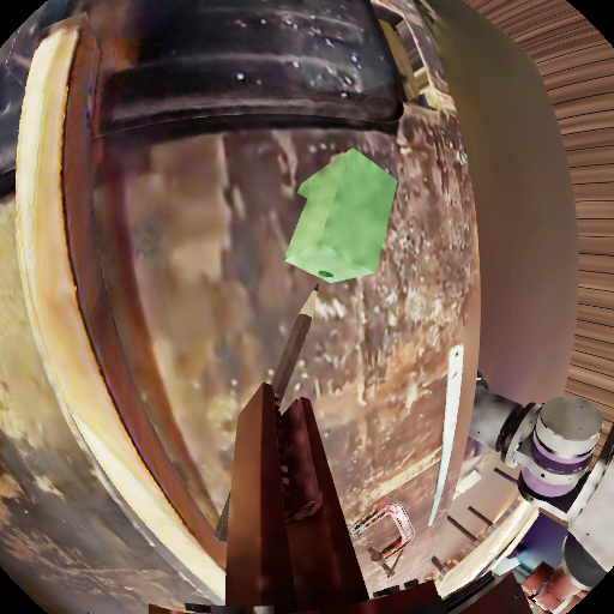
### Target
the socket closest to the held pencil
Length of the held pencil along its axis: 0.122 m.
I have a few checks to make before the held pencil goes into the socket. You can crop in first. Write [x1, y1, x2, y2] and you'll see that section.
[280, 240, 400, 360]
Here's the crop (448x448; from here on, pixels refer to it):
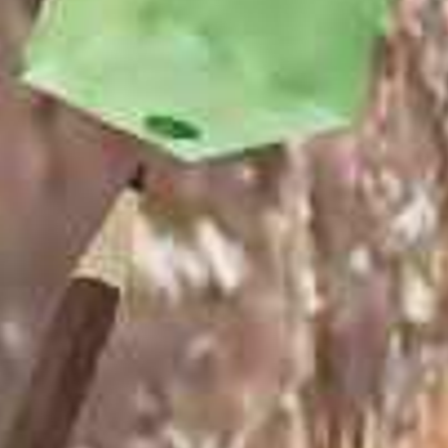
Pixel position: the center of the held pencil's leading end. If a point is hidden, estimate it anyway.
(144, 163)
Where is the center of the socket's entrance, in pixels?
(170, 127)
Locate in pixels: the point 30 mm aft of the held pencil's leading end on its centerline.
(54, 400)
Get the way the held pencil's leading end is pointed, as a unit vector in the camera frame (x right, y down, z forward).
[0.34, -0.89, 0.30]
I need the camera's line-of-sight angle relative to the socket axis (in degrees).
71°
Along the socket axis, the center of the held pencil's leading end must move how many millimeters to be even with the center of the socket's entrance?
6.0 mm
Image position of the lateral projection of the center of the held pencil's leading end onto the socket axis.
(156, 172)
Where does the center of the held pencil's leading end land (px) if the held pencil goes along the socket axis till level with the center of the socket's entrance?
(159, 118)
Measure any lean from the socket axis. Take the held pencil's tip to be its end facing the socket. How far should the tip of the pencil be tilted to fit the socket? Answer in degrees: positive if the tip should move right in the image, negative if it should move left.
-2°
